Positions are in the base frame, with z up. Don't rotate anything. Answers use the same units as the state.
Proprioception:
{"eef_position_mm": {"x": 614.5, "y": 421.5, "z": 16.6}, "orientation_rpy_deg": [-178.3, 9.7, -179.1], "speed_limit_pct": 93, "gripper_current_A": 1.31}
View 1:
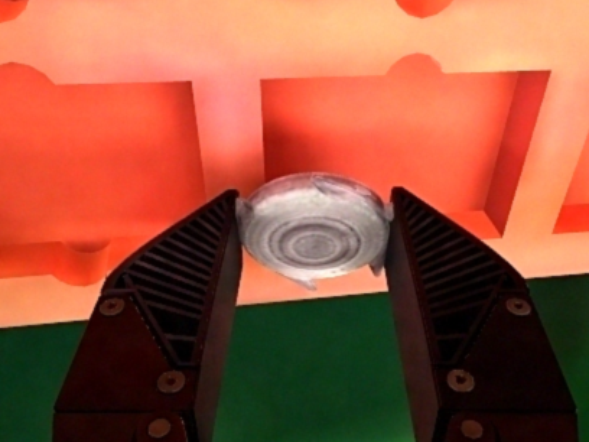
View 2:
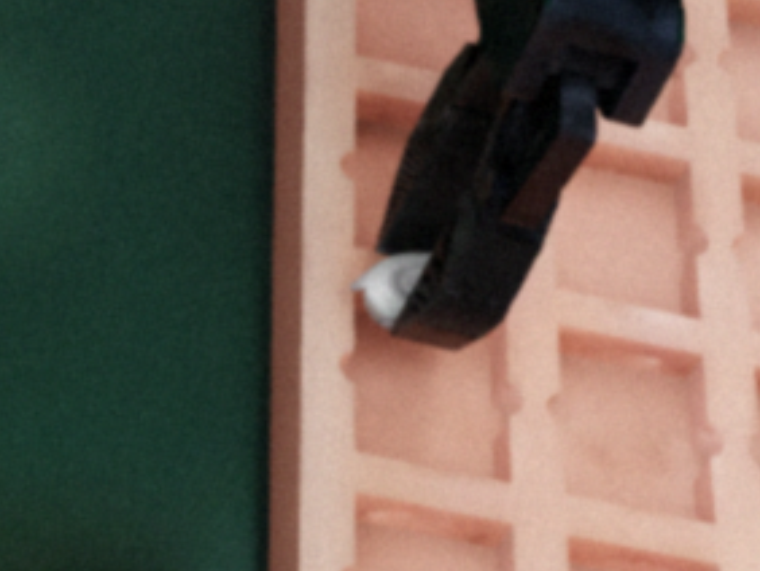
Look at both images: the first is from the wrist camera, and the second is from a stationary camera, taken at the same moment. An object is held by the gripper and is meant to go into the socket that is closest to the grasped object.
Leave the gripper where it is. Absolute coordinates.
{"x": 614.5, "y": 421.5, "z": 16.6}
